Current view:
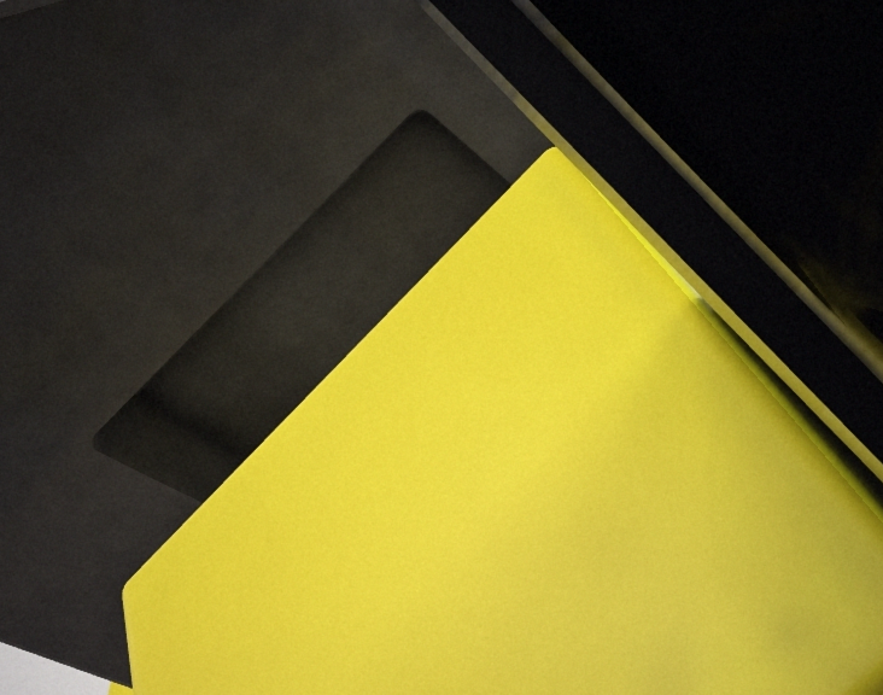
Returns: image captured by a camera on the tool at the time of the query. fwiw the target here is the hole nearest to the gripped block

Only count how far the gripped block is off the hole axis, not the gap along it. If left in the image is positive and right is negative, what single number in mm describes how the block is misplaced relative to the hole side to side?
-6.4 mm
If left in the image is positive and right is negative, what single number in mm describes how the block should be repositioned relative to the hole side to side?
+6.4 mm
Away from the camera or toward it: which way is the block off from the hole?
toward
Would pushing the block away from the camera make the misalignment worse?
No
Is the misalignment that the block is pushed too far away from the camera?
No
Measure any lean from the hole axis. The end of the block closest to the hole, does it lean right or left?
It leans left.
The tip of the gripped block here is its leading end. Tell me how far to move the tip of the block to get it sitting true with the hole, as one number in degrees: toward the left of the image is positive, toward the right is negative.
-4°
